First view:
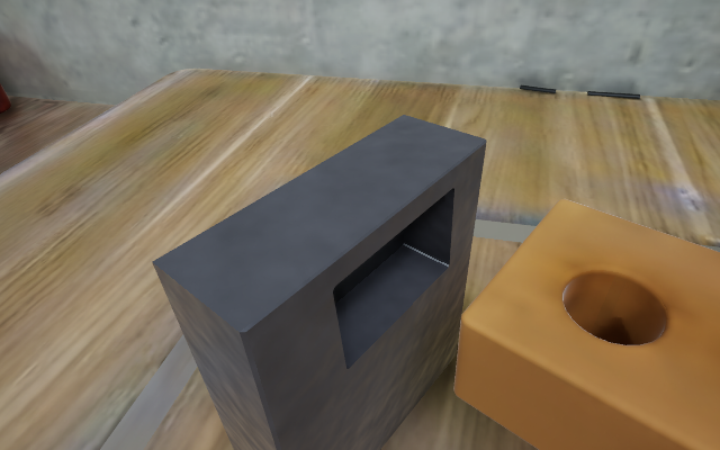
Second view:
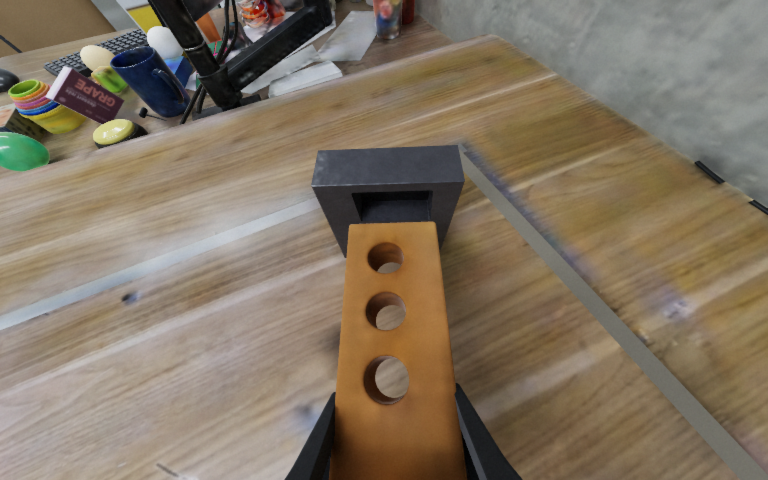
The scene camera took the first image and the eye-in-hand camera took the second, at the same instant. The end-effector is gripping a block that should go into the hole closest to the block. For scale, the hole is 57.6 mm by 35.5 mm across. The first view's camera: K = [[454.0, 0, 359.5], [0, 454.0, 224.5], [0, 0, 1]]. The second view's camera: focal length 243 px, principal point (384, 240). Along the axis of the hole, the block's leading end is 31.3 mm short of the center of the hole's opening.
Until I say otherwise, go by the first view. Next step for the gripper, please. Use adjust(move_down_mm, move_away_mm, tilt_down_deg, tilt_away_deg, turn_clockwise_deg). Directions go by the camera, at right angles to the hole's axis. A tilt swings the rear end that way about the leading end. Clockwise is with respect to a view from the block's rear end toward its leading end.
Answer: adjust(9.2, 9.9, -1, 0, 1)
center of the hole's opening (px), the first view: (402, 275)
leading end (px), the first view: (507, 290)
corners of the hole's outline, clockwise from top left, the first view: (332, 288), (458, 183), (449, 266), (342, 375)
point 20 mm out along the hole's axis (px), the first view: (461, 306)
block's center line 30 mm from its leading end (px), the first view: (640, 356)
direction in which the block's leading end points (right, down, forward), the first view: [-0.76, -0.38, 0.53]
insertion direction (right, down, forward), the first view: [-0.76, -0.37, 0.53]
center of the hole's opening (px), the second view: (393, 207)
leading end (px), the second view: (394, 234)
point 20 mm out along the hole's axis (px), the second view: (394, 230)
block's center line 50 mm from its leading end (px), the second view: (395, 316)
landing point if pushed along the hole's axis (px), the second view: (393, 195)
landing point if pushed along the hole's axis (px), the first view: (404, 240)
